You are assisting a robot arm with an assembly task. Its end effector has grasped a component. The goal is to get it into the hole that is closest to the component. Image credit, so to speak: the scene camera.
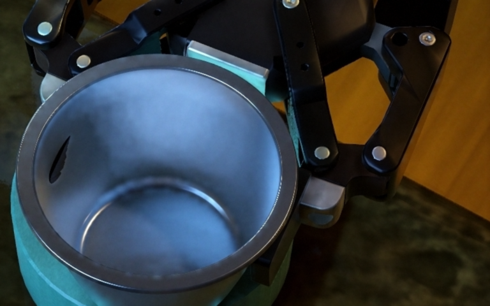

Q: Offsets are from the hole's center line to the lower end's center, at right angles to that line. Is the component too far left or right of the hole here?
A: right
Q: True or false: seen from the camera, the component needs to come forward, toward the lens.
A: False
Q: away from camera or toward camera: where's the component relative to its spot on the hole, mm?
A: toward camera, 25.0 mm
